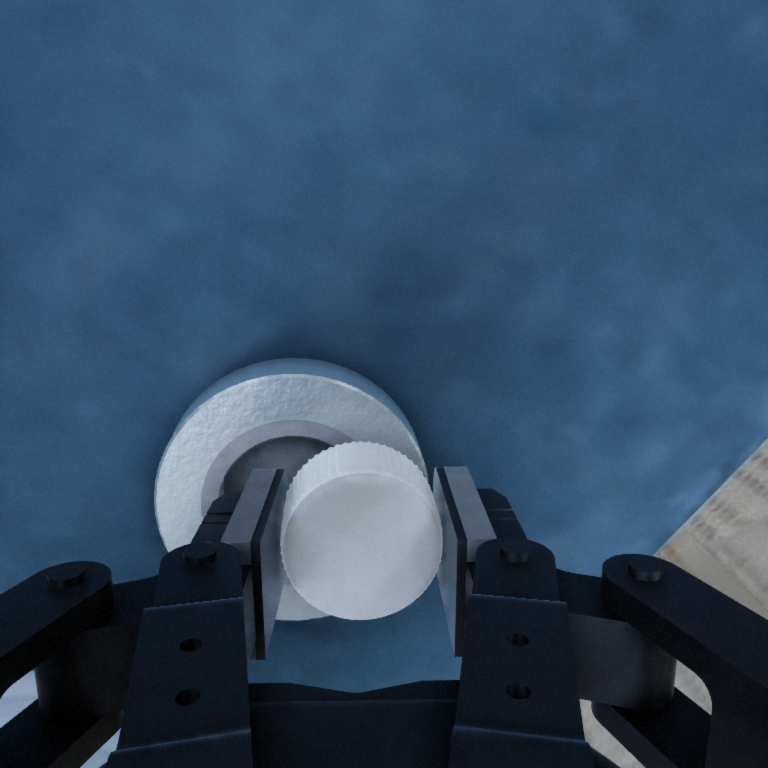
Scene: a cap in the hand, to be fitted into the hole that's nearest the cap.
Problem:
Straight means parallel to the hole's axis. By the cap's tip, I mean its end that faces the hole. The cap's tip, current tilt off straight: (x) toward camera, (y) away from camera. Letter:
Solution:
y
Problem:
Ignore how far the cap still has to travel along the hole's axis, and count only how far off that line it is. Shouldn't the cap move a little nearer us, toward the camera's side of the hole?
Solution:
No
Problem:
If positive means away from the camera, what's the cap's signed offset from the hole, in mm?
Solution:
-7.2 mm
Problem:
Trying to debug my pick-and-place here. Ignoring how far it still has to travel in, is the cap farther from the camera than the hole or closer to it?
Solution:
Closer
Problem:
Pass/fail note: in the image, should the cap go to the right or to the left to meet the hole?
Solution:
To the left
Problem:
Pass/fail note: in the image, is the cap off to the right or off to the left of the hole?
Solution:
Off to the right
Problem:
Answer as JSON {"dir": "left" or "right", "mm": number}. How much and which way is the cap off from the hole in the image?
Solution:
{"dir": "right", "mm": 14.7}
